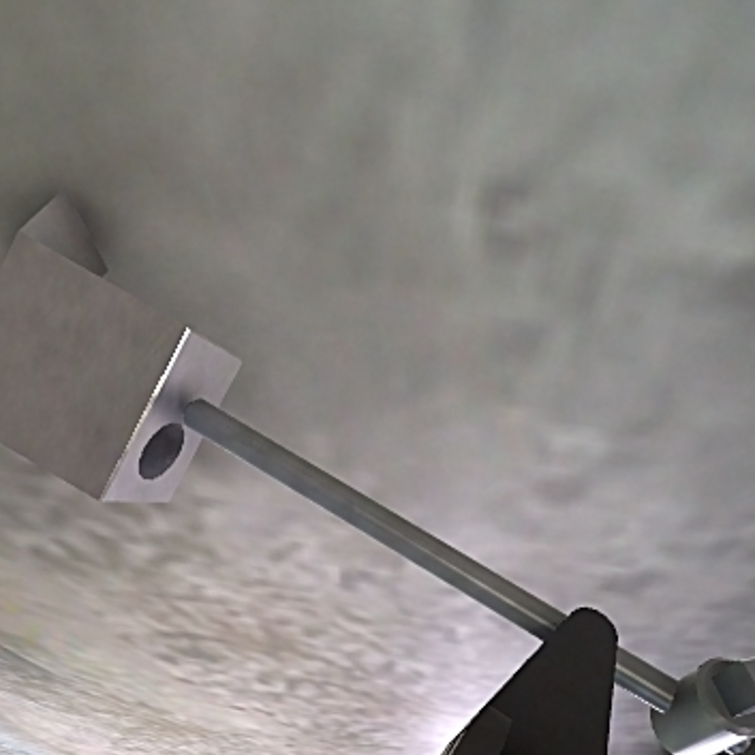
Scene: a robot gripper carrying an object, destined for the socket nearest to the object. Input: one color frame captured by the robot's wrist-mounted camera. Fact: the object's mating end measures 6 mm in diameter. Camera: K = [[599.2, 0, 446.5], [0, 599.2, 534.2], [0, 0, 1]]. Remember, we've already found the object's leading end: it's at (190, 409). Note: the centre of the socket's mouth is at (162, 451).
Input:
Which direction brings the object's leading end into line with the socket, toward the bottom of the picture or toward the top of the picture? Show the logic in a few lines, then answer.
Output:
Leading end at (190, 409), socket at (162, 451)
Gap along the axis ≈ 0.4 mm
Pushed straight in, it lands at (188, 408)
Its miss has a component of 50.1 px toward the top of the picture
Scale that way ≈ 5.44 px/mm
Offset = 50.1 / 5.44 = 9.2 mm
=> down

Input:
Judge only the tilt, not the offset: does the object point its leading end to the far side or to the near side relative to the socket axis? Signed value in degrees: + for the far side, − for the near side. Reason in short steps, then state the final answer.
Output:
If it were straight, the object would be seen about 62° from end-on
It's seen about 58° from end-on
Its rear end leans 62 - 58 = 4° to the near side, so its leading end points to the far side
=> 4

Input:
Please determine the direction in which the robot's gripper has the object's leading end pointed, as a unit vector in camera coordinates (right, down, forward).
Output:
[-0.85, -0.50, 0.12]
